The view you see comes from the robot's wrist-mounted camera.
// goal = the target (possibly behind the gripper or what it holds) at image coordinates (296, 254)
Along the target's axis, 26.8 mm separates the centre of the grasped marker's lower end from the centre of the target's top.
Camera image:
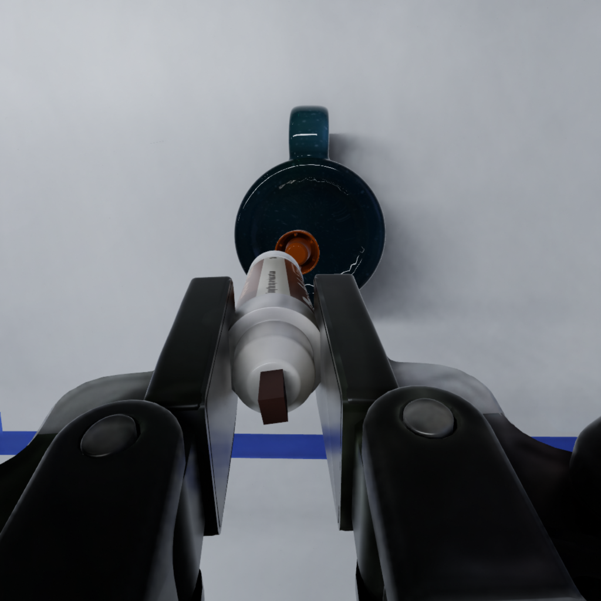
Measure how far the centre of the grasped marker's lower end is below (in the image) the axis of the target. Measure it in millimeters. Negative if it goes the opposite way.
4.3
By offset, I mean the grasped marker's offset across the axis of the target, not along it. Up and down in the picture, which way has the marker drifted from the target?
Down
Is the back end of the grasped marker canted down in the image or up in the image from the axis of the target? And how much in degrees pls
up, 1°
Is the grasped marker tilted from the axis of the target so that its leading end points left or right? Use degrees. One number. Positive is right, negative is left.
-5
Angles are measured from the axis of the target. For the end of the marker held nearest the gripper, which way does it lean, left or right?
right
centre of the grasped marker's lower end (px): (274, 276)
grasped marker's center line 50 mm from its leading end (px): (274, 306)
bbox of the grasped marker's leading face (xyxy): [248, 250, 301, 302]
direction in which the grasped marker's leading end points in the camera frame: [-0.05, -0.19, 0.98]
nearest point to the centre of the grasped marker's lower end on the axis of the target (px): (291, 264)
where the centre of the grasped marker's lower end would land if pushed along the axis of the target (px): (281, 265)
